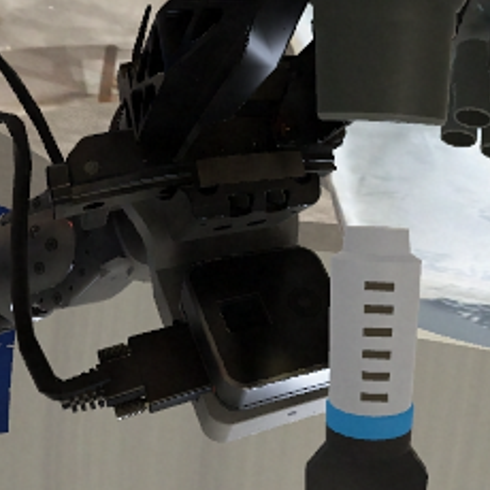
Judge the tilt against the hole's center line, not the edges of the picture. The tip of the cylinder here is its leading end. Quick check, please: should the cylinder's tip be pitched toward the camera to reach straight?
Yes
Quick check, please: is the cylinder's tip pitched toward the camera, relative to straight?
No
